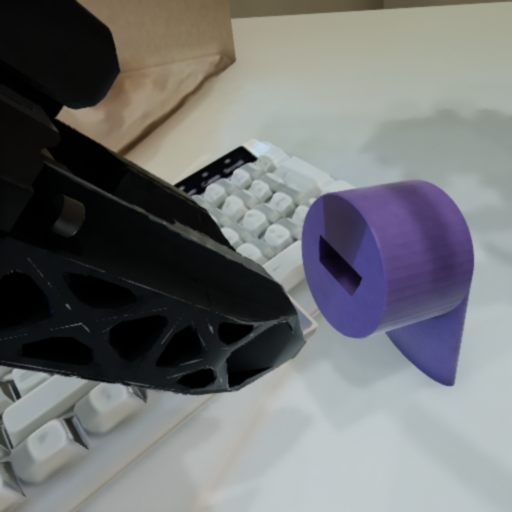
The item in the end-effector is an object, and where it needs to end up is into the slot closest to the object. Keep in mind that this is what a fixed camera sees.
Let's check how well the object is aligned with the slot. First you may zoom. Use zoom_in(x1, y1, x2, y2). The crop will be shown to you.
zoom_in(250, 170, 470, 390)
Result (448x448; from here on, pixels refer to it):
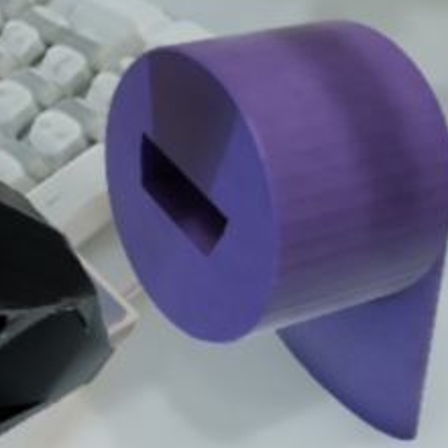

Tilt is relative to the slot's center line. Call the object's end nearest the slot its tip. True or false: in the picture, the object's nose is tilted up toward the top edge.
True

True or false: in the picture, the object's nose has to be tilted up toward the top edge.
False

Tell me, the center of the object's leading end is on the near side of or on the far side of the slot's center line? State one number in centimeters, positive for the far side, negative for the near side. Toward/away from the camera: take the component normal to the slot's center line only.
-1.1

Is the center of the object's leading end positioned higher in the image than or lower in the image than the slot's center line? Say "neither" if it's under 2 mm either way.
lower

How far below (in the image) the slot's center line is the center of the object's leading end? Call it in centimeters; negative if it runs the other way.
+0.9

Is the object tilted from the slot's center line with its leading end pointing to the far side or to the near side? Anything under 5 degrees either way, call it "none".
none

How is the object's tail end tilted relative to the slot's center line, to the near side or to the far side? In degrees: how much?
far side, 3 degrees

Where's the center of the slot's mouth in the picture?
(177, 197)

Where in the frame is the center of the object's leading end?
(88, 282)

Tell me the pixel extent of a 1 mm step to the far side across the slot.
3.3

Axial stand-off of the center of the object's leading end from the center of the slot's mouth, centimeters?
2.3 cm

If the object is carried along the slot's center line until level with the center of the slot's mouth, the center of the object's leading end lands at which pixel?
(229, 245)

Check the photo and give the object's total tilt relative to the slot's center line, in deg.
14 degrees
